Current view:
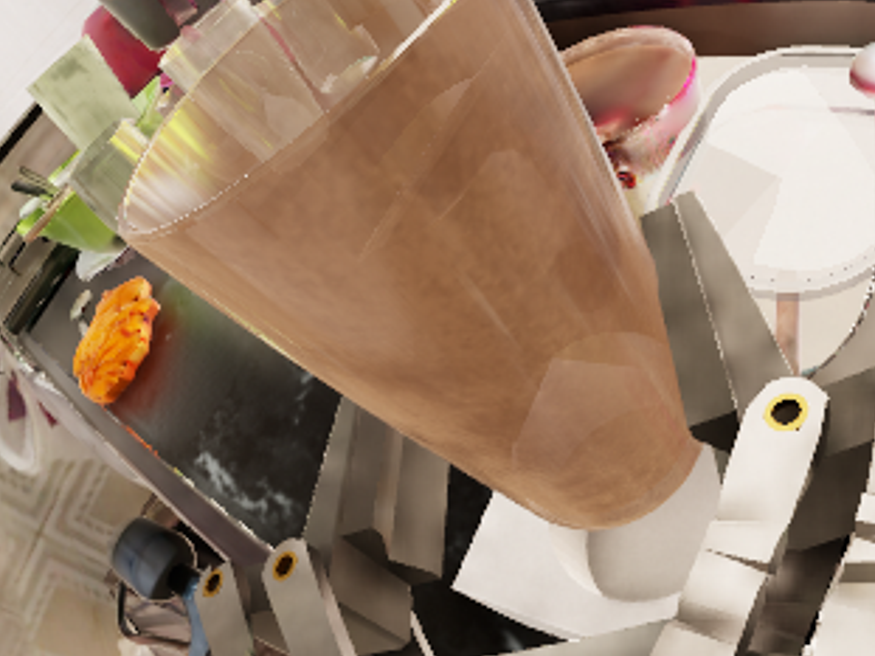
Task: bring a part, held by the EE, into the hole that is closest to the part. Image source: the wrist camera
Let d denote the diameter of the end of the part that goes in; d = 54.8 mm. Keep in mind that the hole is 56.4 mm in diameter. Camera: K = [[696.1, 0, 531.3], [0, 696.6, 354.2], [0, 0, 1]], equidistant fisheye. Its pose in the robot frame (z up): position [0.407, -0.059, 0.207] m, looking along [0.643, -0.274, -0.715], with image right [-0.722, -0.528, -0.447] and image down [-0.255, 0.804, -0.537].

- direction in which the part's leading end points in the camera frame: [0.46, 0.53, 0.72]
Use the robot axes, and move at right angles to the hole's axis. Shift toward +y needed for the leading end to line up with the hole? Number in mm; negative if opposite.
5.2
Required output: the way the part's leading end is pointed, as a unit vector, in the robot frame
[-0.01, -0.01, -1.00]
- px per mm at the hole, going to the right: 3.6
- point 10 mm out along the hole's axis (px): (631, 484)
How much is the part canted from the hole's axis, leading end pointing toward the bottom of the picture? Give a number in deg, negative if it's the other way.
0
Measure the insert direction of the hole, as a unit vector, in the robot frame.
[0.00, 0.00, -1.00]
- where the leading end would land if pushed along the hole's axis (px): (643, 478)
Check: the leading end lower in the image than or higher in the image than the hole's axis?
higher
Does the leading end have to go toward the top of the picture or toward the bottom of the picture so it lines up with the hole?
down
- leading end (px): (606, 431)
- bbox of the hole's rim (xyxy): [548, 405, 748, 601]
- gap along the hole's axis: 27.7 mm
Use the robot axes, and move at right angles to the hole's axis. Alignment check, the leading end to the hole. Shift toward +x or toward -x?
-x
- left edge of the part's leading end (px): (512, 455)
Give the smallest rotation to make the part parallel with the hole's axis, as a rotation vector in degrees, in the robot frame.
[1, 0, 0]
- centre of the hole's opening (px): (644, 499)
